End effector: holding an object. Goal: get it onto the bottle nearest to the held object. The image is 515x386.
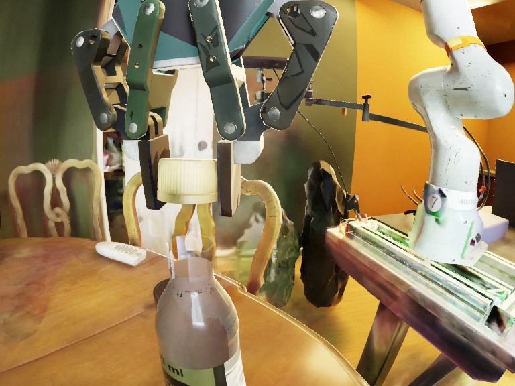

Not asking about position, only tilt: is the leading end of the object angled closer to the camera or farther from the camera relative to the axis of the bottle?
Closer
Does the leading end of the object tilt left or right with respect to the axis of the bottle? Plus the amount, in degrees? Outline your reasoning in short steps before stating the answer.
Leading end at (188, 197)
20 mm back along its center line: (189, 159)
If it were straight, that would be at (188, 159)
The difference has a component of 1.0 px right
At about 1.96 px/mm, that's 1.0 / 1.96 = 0.5 mm
Its rear end leans asin(0.5 / 20) = 1° that way, so its leading end points left
=> Left, 1°
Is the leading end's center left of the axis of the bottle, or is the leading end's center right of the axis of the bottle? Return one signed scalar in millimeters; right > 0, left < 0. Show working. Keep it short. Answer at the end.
Leading end at (188, 197), bottle at (190, 243)
Gap along the axis ≈ 25.4 mm
Pushed straight on, it lands at (190, 243)
Its miss has a component of 0.2 px left
Scale that way ≈ 1.82 px/mm
Offset = 0.2 / 1.82 = 0.1 mm
=> -0.1
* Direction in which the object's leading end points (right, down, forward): [-0.04, 0.99, 0.15]
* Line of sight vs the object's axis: 80°
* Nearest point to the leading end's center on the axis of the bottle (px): (189, 197)
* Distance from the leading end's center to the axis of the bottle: 0.1 mm
